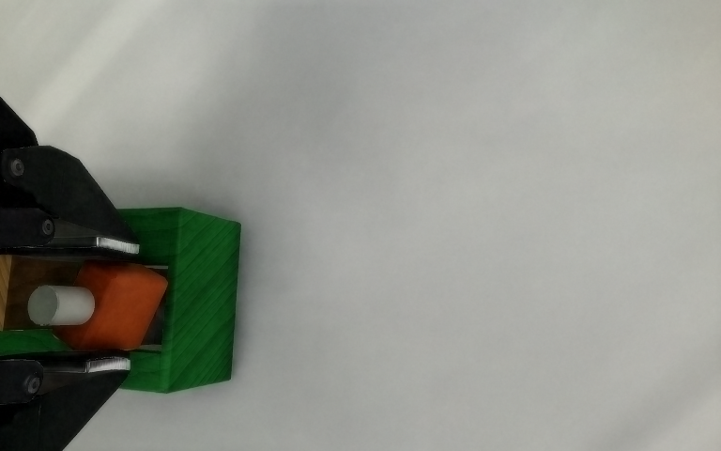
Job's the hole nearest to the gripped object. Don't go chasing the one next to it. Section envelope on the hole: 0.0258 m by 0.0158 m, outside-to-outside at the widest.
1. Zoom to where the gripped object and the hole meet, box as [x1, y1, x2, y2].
[0, 170, 230, 400]
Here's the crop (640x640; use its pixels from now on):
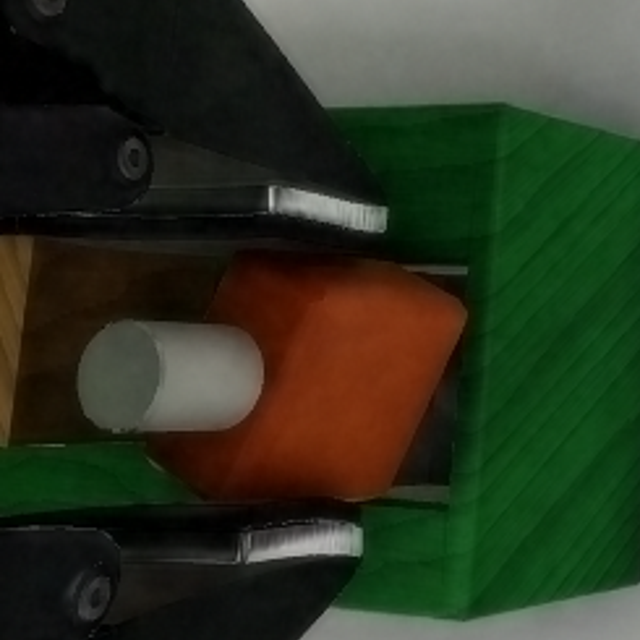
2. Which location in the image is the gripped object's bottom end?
(392, 379)
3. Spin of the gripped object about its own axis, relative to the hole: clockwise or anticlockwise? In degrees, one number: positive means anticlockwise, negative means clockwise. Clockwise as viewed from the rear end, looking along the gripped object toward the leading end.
-24
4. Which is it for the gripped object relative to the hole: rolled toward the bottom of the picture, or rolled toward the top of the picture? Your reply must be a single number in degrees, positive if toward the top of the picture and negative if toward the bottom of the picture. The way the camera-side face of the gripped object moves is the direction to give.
-24
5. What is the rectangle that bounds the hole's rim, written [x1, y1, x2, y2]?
[325, 260, 466, 506]
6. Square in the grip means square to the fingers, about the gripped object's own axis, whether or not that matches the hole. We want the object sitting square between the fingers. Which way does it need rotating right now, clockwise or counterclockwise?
It needs rotating counterclockwise, by 25°.
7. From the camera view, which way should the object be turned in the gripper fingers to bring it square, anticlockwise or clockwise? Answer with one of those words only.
anticlockwise
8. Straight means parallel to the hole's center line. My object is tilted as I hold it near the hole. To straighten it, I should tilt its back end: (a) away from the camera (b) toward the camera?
a
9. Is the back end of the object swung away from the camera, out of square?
No
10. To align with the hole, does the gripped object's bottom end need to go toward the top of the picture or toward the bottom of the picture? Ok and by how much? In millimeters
0.0 mm
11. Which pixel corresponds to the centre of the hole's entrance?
(395, 380)
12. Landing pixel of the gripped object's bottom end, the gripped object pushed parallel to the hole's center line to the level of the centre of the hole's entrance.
(396, 380)
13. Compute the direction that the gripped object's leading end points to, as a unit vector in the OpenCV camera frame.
[0.30, 0.15, 0.94]
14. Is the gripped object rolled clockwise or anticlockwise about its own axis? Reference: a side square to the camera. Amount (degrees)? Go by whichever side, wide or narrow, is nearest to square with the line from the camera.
Clockwise, 25°
